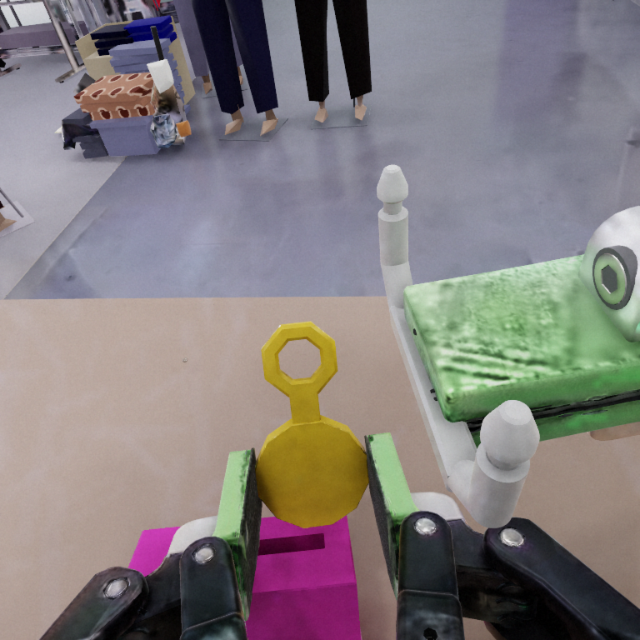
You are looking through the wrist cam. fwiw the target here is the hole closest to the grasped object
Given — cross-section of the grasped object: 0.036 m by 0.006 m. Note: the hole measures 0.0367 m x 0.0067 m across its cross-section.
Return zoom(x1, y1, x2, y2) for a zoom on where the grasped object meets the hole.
zoom(150, 260, 530, 640)
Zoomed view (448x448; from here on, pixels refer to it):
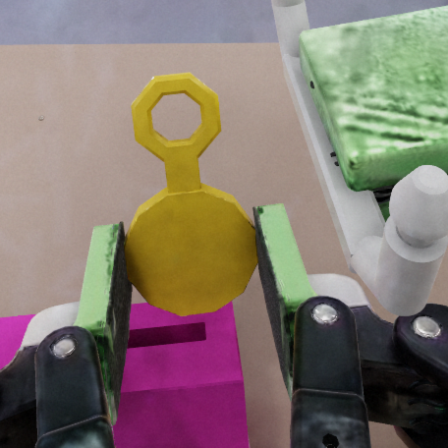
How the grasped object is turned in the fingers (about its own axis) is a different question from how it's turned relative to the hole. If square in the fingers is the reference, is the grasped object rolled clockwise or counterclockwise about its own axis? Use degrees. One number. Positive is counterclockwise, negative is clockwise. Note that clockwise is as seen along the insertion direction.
1
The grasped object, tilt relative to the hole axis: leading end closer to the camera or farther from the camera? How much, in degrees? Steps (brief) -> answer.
If it were straight, the grasped object would be seen about 47° from end-on
It's seen about 57° from end-on
Its back end leans 57 - 47 = 10° farther from the camera, so its leading end points closer to the camera
Answer: closer, 10 degrees
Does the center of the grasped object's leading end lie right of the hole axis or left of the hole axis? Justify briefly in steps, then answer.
Leading end at [197, 308], hole at [141, 337]
Gap along the axis ≈ 7.9 mm
Pushed straight in, it lands at [200, 330]
Its miss has a component of 58.7 px right
Scale that way ≈ 3.51 px/mm
Offset = 58.7 / 3.51 = 16.7 mm
Answer: right
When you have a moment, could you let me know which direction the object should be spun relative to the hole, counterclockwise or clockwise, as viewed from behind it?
Clockwise
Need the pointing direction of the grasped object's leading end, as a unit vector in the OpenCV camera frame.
[0.10, 0.98, 0.17]
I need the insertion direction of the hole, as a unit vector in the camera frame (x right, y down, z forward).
[0.08, 0.94, 0.34]
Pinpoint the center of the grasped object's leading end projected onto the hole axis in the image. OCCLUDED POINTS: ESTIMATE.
[138, 315]
